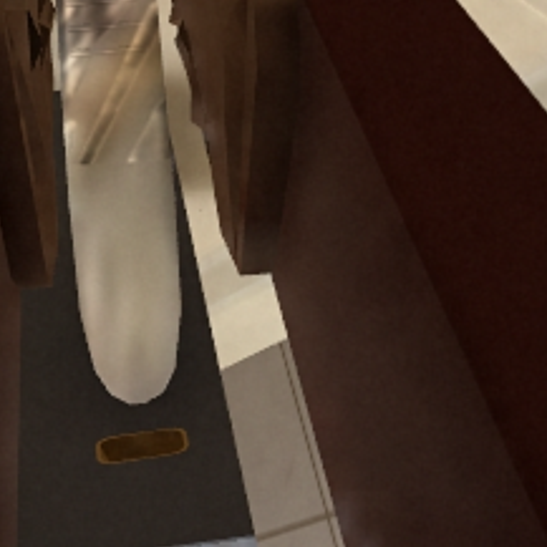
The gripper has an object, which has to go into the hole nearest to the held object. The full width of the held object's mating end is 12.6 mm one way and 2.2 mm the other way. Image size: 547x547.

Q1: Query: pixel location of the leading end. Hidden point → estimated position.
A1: (137, 399)
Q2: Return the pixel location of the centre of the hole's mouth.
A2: (141, 445)
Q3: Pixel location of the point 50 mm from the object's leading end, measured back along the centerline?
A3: (113, 83)
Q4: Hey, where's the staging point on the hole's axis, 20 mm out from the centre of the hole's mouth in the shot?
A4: (122, 405)
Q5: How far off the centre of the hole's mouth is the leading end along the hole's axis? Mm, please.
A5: Unclear from nearly end-on: probably 15 to 32 mm. A look from the side would help.
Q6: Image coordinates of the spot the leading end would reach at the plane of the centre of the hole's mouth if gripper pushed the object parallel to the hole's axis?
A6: (163, 460)
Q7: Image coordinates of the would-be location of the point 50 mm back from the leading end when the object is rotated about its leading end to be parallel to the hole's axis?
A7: (62, 222)
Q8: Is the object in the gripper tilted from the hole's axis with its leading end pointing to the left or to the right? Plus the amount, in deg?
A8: Left, 6.2°
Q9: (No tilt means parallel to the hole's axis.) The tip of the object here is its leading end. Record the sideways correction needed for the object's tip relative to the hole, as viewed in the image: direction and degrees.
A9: Right, 6.2°
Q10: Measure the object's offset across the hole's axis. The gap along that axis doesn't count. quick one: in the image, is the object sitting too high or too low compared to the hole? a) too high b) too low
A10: b
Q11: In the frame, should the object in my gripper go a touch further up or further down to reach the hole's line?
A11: up
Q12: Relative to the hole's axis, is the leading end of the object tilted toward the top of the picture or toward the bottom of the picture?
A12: Down
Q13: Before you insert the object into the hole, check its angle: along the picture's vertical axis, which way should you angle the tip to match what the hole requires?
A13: Up
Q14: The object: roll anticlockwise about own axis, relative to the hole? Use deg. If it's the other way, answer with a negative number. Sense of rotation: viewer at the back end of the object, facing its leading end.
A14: -2.5
